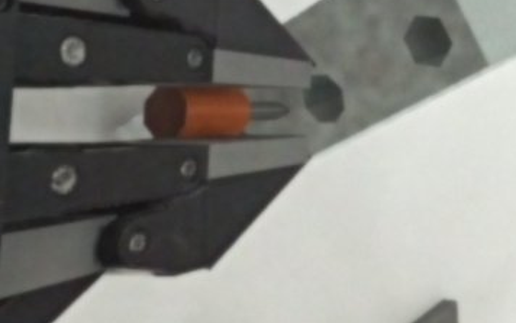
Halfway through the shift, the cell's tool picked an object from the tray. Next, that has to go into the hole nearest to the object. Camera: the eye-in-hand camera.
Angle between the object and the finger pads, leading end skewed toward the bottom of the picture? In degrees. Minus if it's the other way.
0
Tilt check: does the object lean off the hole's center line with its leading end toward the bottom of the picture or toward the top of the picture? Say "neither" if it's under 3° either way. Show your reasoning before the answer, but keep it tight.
Leading end at (287, 110)
30 mm back along its center line: (191, 112)
If it were straight, that would be at (186, 145)
The difference has a component of 30.1 px toward the top of the picture
At about 4.42 px/mm, that's 30.1 / 4.42 = 6.8 mm
Its back end leans asin(6.8 / 30) = 13° that way, so its leading end points toward the bottom of the picture
=> down
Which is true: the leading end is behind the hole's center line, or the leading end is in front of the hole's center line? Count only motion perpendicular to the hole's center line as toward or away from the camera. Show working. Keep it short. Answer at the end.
Leading end at (287, 110), hole at (323, 98)
Gap along the axis ≈ 3.8 mm
Pushed straight in, it lands at (298, 106)
Its miss has a component of 26.3 px away from the viewer
Scale that way ≈ 2.81 px/mm
Offset = 26.3 / 2.81 = 9.4 mm
=> behind
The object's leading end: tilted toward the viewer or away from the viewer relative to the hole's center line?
away
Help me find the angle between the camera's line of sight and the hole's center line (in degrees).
45°
